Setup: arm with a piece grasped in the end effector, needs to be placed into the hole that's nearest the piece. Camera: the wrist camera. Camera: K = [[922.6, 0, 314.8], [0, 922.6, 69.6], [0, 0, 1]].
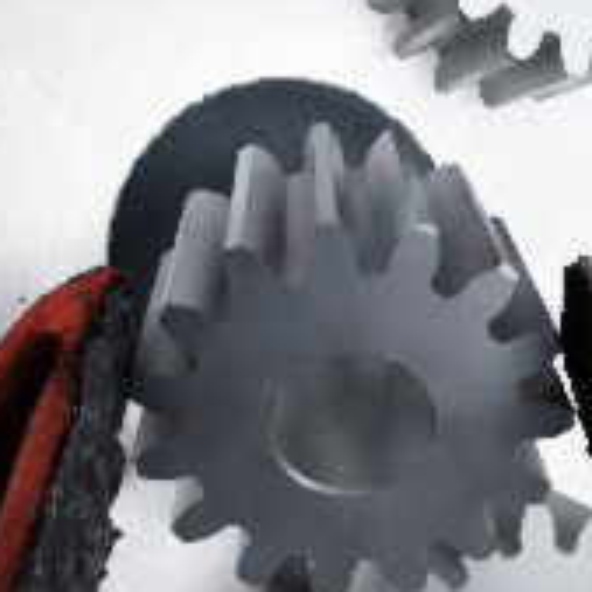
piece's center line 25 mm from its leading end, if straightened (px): (411, 296)
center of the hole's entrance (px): (292, 255)
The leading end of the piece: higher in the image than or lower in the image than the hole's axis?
lower
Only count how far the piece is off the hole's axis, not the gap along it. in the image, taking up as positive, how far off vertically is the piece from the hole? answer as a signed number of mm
-4.0 mm
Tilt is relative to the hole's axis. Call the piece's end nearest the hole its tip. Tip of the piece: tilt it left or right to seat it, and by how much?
Left by 12°
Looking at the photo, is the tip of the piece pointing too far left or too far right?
It's pointing too far right.
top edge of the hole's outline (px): (292, 78)
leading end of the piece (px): (338, 288)
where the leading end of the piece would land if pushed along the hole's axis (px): (299, 284)
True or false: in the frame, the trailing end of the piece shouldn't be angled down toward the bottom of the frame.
True
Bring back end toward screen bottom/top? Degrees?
Toward screen top, 28°
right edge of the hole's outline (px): (459, 256)
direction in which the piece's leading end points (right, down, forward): [-0.03, -0.28, 0.96]
